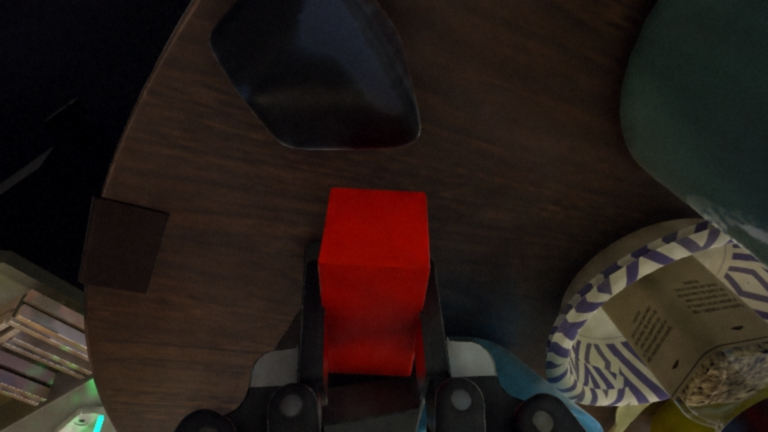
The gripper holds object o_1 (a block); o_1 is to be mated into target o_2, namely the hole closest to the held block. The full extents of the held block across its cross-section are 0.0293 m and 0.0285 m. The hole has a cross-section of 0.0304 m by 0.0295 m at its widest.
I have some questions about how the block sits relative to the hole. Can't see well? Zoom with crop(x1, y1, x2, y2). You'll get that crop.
crop(250, 122, 560, 432)
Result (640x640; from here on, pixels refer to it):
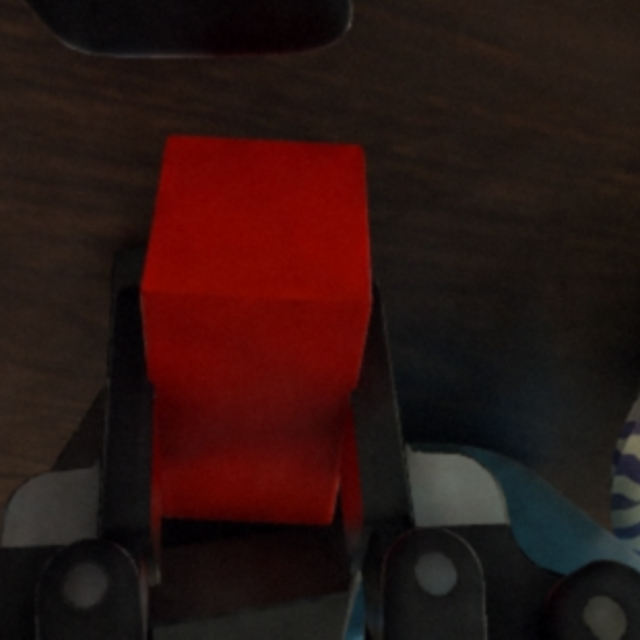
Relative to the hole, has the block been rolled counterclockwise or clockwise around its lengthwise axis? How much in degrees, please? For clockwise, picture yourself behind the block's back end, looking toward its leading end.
12° clockwise
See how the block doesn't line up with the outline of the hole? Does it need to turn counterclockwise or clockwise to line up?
counterclockwise
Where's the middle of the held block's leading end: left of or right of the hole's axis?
Right
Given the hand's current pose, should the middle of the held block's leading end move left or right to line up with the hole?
Left
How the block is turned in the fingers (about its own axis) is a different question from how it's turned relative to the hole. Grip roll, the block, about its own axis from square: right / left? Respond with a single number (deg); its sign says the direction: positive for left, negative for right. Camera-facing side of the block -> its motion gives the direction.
5
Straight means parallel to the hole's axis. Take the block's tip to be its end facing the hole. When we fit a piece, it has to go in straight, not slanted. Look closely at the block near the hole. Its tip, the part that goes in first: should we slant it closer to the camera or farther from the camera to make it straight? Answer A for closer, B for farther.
A
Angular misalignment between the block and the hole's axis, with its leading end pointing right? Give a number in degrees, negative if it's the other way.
0
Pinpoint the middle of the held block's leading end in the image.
(250, 444)
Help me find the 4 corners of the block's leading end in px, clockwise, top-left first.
(178, 370), (330, 378), (331, 528), (159, 519)
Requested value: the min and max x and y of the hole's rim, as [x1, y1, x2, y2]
[134, 385, 323, 550]
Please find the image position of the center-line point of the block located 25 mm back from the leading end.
(254, 362)
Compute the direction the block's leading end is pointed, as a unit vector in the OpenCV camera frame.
[-0.04, 0.71, 0.70]
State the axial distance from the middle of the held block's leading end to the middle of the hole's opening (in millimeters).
5.0
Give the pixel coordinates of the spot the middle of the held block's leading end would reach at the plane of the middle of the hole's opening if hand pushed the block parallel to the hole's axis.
(249, 461)
